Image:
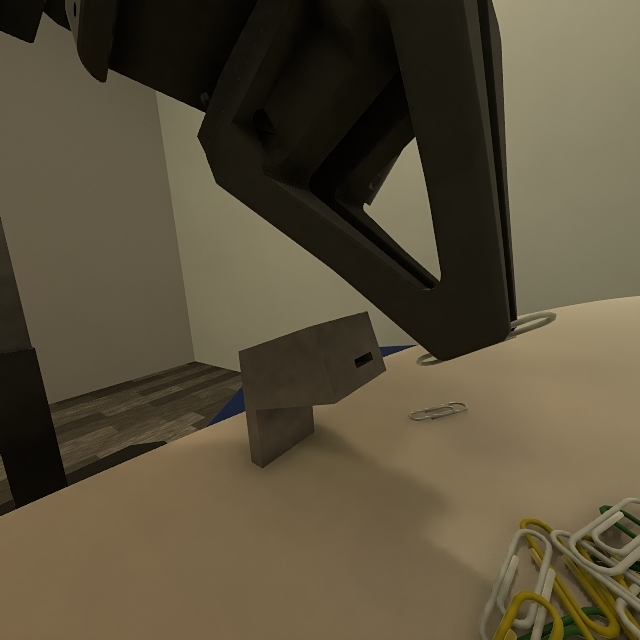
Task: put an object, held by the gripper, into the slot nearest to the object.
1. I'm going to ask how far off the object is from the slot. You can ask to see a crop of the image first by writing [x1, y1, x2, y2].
[280, 210, 580, 510]
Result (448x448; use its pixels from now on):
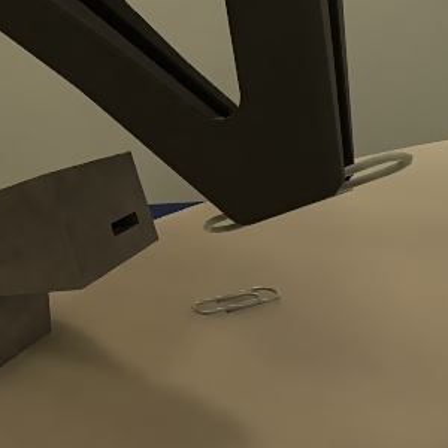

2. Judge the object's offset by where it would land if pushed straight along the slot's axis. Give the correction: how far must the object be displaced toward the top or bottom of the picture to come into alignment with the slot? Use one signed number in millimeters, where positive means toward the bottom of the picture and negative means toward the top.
-3.8 mm

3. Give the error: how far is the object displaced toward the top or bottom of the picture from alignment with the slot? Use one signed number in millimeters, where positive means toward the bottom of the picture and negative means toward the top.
+3.8 mm

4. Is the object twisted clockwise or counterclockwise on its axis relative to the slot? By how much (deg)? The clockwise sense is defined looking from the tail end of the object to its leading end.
clockwise, 24.9 deg

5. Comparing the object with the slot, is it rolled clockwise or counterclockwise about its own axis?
clockwise

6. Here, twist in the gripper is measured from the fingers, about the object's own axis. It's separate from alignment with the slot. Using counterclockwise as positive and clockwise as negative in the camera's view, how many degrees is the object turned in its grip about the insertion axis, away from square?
-21.5°

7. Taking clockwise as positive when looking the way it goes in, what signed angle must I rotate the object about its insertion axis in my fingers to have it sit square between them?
-21.5°

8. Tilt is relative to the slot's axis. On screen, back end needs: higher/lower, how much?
Lower, 9.7°

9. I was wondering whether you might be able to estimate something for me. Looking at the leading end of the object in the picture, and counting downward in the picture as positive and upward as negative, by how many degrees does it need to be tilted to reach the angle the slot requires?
-9.7°

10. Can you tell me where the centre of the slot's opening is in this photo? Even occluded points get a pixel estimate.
[125, 223]

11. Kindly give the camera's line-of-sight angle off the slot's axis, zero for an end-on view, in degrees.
55.0 deg

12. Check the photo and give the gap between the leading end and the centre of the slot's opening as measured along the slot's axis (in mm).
15.8 mm

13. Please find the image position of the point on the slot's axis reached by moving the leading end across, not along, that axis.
[201, 208]

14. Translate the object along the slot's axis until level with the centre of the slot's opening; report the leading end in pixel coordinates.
[129, 242]
